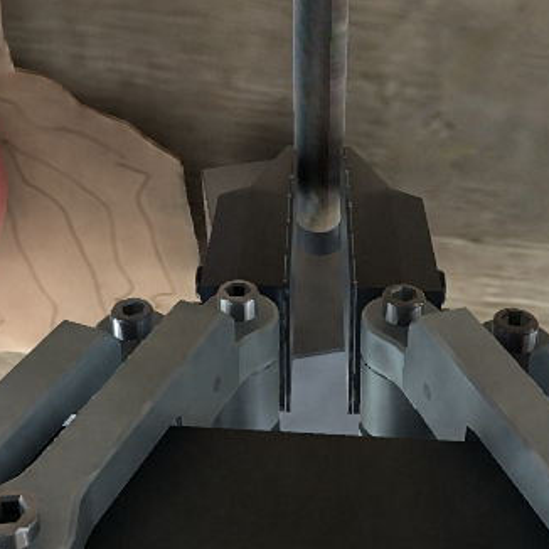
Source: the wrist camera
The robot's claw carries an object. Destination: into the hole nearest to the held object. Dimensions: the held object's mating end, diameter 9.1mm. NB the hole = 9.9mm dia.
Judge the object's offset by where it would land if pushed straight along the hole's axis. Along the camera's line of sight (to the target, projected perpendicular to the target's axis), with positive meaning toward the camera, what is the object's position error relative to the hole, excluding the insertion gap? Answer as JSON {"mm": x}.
{"mm": 4}
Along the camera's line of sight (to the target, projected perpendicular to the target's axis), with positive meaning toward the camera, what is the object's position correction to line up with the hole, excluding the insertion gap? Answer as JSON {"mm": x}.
{"mm": -4}
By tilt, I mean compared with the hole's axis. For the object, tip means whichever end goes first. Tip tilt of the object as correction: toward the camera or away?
As correction, the tip should be tilted 5° away from the camera.
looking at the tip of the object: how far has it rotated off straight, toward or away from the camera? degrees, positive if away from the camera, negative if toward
-5°
